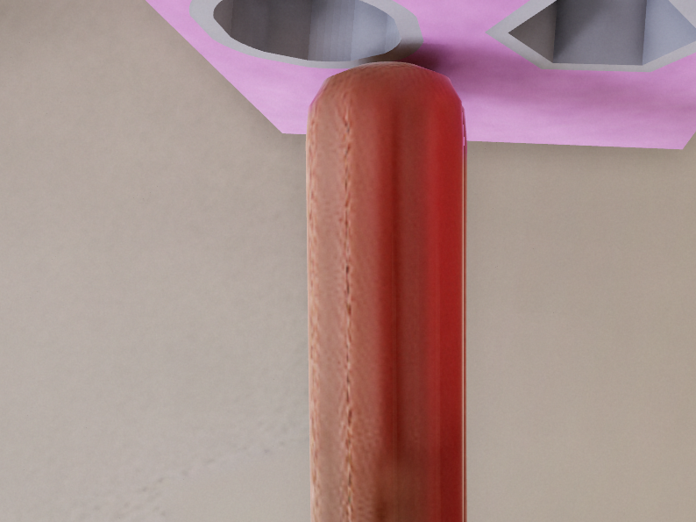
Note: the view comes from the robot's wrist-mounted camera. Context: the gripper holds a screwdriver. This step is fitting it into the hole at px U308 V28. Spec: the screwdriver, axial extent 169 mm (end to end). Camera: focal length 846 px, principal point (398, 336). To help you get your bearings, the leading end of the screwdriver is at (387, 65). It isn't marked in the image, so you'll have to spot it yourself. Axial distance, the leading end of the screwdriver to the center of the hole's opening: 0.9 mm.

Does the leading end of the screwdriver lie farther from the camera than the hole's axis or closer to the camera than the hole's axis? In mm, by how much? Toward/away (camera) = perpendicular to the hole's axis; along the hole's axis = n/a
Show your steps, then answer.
Leading end at (387, 65), hole at (308, 28)
Gap along the axis ≈ 0.9 mm
Pushed straight in, it lands at (387, 57)
Its miss has a component of 20.2 px farther from the camera
Scale that way ≈ 3.38 px/mm
Offset = 20.2 / 3.38 = 6.0 mm
Answer: 6.0 mm farther
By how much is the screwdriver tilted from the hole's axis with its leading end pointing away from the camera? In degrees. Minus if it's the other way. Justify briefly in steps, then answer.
If it were straight, the screwdriver would be seen about 71° from end-on
It's seen about 77° from end-on
Its rear end leans 77 - 71 = 6° farther from the camera, so its leading end points closer to the camera
Answer: -6
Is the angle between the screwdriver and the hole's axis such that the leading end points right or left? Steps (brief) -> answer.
Leading end at (387, 65)
30 mm back along its center line: (389, 334)
If it were straight, that would be at (365, 334)
The difference has a component of 24.7 px right
At about 8.9 px/mm, that's 24.7 / 8.9 = 2.8 mm
Its rear end leans asin(2.8 / 30) = 5° that way, so its leading end points left
Answer: Left
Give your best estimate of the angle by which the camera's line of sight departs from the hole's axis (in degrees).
69
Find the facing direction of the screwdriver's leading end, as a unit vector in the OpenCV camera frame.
[-0.01, -1.00, -0.07]
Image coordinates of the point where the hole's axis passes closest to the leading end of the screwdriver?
(307, 37)
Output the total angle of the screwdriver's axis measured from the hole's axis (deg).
7
